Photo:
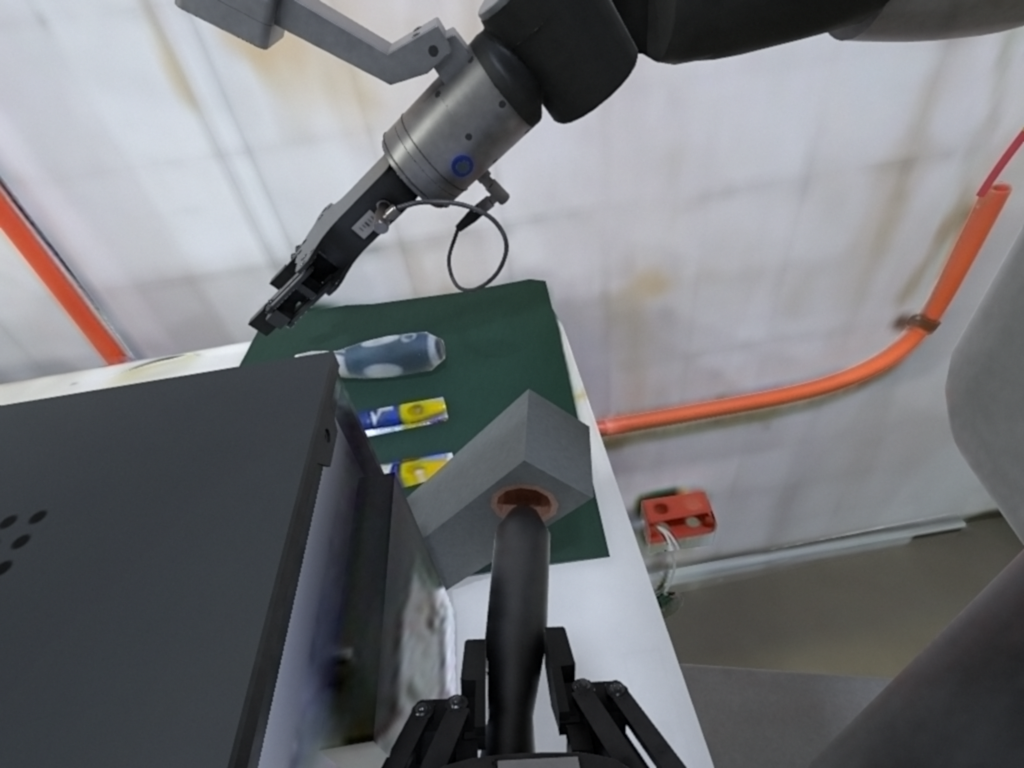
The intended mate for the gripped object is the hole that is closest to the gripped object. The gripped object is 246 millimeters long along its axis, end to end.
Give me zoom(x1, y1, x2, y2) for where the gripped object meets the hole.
zoom(410, 430, 650, 670)
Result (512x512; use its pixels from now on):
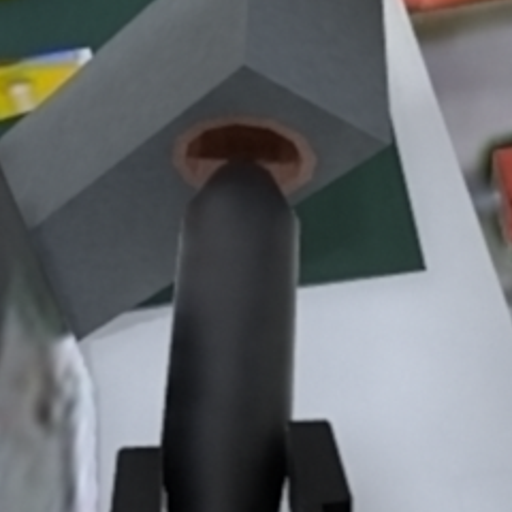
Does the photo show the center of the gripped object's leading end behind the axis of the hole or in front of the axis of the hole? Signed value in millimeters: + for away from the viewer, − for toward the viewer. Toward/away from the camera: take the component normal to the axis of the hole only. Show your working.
Leading end at (242, 180), hole at (243, 160)
Gap along the axis ≈ 1.3 mm
Pushed straight in, it lands at (242, 175)
Its miss has a component of 15.2 px away from the viewer
Scale that way ≈ 2.81 px/mm
Offset = 15.2 / 2.81 = 5.4 mm
Answer: 5.4
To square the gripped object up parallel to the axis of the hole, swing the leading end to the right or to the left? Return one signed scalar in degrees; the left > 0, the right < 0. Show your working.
Leading end at (242, 180)
50 mm back along its center line: (227, 424)
If it were straight, that would be at (227, 425)
The difference has a component of 0.4 px to the left
At about 5.74 px/mm, that's 0.4 / 5.74 = 0.1 mm
Its rear end leans asin(0.1 / 50) = 0° that way
Answer: 0
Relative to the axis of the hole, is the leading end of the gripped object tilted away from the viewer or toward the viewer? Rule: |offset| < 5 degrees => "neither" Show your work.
Leading end at (242, 180)
50 mm back along its center line: (227, 424)
If it were straight, that would be at (227, 425)
The difference has a component of 0.5 px toward the viewer
At about 2.44 px/mm, that's 0.5 / 2.44 = 0.2 mm
Its rear end leans asin(0.2 / 50) = 0° that way
Answer: neither
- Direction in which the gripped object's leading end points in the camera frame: [0.07, -0.66, 0.75]
